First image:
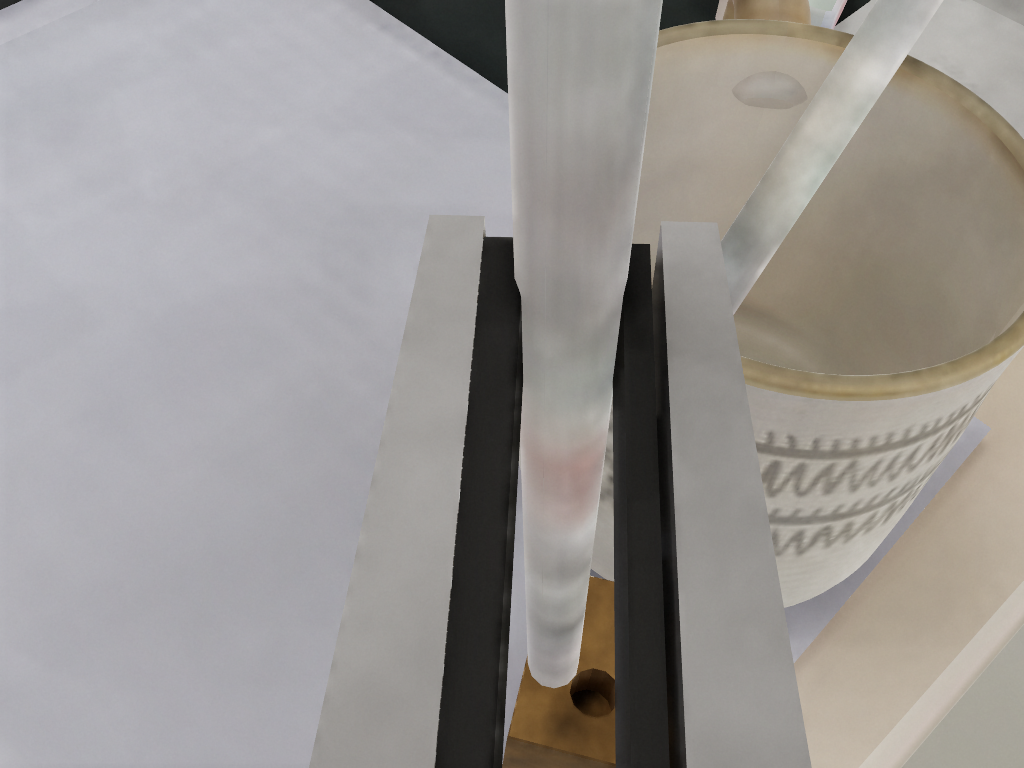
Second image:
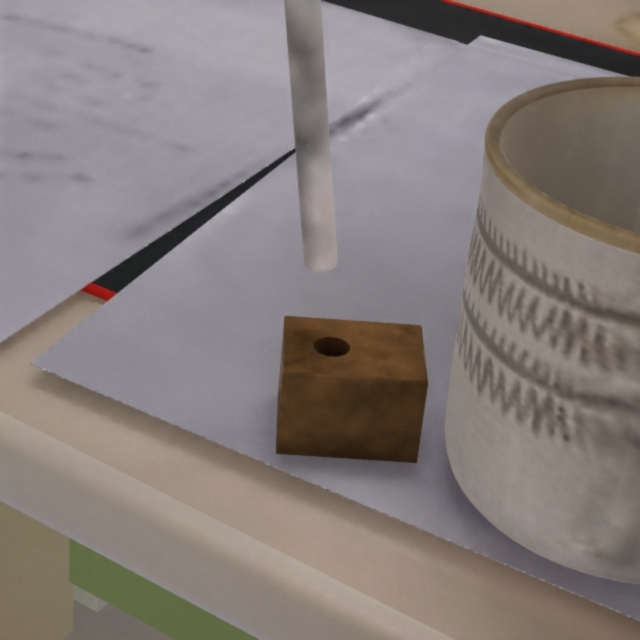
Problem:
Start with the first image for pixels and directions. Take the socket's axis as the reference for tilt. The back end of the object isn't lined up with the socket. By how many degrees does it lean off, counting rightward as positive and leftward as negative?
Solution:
-2°
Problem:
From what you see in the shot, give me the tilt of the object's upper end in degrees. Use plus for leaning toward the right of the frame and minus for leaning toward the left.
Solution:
-2°
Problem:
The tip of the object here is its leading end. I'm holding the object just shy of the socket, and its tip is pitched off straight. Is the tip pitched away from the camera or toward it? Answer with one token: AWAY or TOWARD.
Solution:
AWAY
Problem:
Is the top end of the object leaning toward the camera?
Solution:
Yes
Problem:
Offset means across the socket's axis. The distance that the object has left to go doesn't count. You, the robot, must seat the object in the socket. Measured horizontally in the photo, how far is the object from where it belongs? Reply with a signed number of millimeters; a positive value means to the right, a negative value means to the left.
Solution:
-8 mm
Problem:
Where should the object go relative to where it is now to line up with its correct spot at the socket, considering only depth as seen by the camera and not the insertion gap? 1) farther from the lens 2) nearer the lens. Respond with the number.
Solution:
1
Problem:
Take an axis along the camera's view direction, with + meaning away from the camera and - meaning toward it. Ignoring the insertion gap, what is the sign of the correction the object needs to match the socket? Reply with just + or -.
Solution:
+
